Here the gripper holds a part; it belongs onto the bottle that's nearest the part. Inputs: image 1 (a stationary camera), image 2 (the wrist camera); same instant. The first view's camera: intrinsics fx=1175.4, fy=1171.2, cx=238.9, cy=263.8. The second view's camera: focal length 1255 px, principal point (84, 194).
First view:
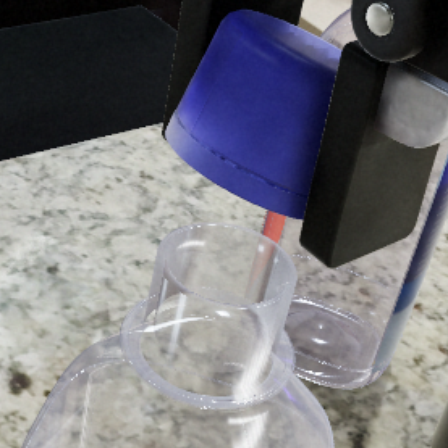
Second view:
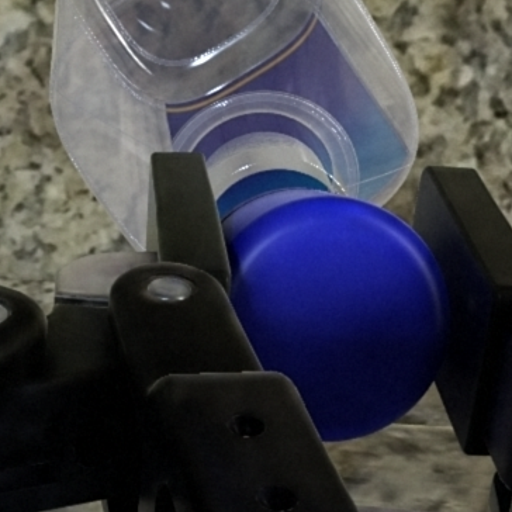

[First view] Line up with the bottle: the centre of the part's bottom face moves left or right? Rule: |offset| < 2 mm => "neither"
neither

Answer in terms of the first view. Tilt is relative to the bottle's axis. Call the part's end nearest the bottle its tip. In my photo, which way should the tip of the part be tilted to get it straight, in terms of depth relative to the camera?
Away from the camera

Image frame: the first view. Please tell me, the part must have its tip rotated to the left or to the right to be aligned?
To the right.

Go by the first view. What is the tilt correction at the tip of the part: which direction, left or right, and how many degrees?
Right, 14°
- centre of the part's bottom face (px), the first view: (247, 172)
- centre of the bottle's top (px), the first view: (227, 264)
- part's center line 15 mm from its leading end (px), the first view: (289, 93)
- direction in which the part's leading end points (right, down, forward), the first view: [-0.45, 0.83, 0.34]
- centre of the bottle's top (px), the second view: (275, 235)
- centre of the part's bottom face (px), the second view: (296, 299)
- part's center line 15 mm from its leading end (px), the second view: (317, 313)
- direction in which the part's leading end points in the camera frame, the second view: [-0.01, -0.03, 1.00]
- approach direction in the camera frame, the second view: [0.00, -0.39, 0.92]
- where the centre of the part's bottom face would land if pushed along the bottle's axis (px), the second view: (275, 238)
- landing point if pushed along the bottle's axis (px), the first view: (225, 265)
